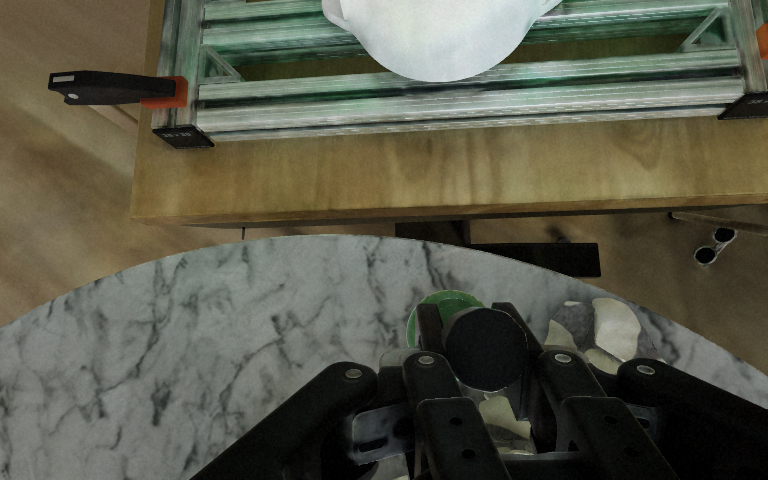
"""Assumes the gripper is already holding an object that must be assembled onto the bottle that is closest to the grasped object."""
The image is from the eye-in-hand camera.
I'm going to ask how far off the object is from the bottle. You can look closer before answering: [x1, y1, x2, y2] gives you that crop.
[390, 280, 550, 440]
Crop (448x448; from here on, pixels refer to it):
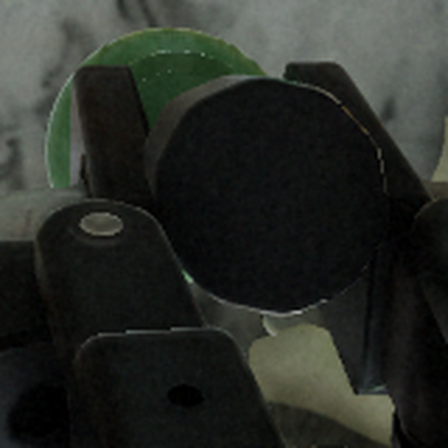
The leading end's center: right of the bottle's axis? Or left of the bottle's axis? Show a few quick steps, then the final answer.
Leading end at (242, 181), bottle at (181, 148)
Gap along the axis ≈ 32.8 mm
Pushed straight on, it lands at (225, 178)
Its miss has a component of 43.1 px right
Scale that way ≈ 7.73 px/mm
Offset = 43.1 / 7.73 = 5.6 mm
Final answer: Right
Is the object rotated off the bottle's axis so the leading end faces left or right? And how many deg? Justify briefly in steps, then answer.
Leading end at (242, 181)
10 mm back along its center line: (261, 192)
If it were straight, that would be at (249, 183)
The difference has a component of 11.8 px right
At about 10.26 px/mm, that's 11.8 / 10.26 = 1.2 mm
Its back end leans asin(1.2 / 10) = 7° that way, so its leading end points left
Final answer: Left, 7 degrees
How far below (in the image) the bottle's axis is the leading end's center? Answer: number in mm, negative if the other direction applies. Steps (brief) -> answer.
Leading end at (242, 181), bottle at (181, 148)
Gap along the axis ≈ 32.8 mm
Pushed straight on, it lands at (225, 178)
Its miss has a component of 30.5 px down in the image
Scale that way ≈ 7.81 px/mm
Offset = 30.5 / 7.81 = 3.9 mm
Final answer: 3.9
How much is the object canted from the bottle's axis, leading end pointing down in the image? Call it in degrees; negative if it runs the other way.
-5
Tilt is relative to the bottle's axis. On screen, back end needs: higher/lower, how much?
Higher, 5°
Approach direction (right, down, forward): [0.12, 0.20, 0.97]
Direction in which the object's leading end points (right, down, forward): [0.01, 0.11, 0.99]
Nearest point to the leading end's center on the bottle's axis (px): (188, 144)
